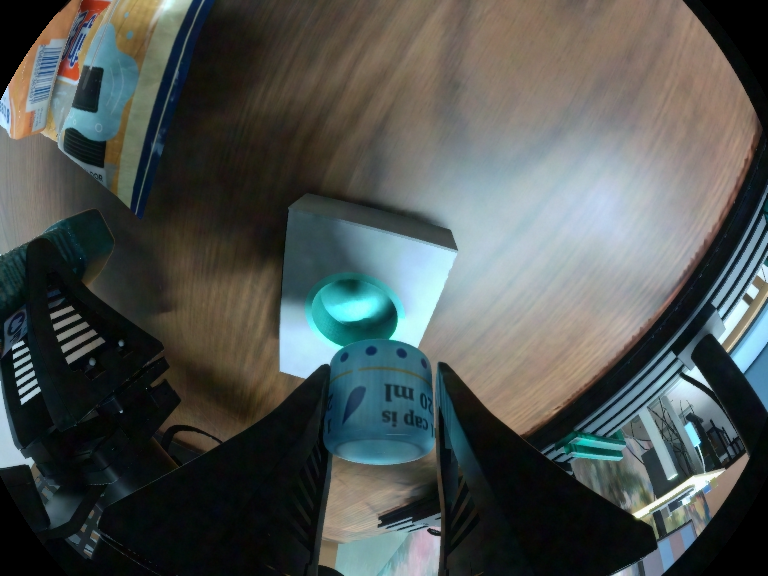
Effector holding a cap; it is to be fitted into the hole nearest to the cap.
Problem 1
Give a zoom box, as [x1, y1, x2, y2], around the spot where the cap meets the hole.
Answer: [210, 180, 540, 510]
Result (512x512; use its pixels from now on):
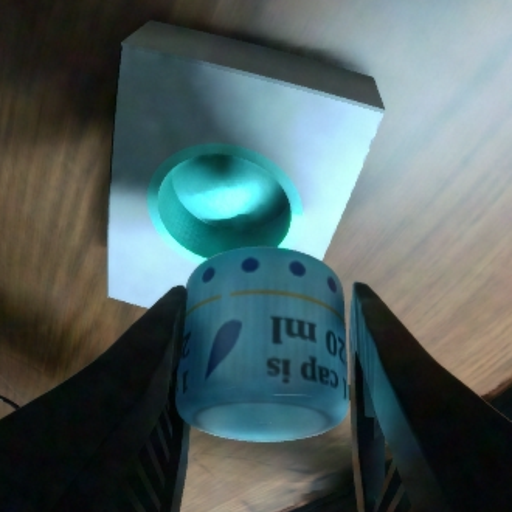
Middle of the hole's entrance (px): (223, 213)
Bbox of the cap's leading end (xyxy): [186, 242, 342, 329]
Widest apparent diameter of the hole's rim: 135 px
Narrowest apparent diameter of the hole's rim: 106 px
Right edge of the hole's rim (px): (289, 226)
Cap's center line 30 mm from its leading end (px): (261, 423)
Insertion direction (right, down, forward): [0.08, -0.52, 0.85]
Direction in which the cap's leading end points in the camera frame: [0.01, -0.65, 0.76]
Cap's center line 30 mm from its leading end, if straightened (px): (249, 413)
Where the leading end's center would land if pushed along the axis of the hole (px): (274, 212)
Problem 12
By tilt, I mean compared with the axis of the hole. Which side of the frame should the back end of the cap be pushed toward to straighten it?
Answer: Left
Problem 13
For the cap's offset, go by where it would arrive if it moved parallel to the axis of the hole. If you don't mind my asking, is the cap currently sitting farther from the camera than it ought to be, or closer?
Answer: closer
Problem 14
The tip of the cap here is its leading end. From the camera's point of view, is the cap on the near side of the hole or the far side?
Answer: The near side.
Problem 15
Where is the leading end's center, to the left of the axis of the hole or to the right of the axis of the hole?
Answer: Right
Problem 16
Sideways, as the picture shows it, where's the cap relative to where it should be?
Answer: Too far right
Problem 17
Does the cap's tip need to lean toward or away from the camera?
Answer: It needs to lean away from the camera.
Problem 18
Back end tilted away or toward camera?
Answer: away
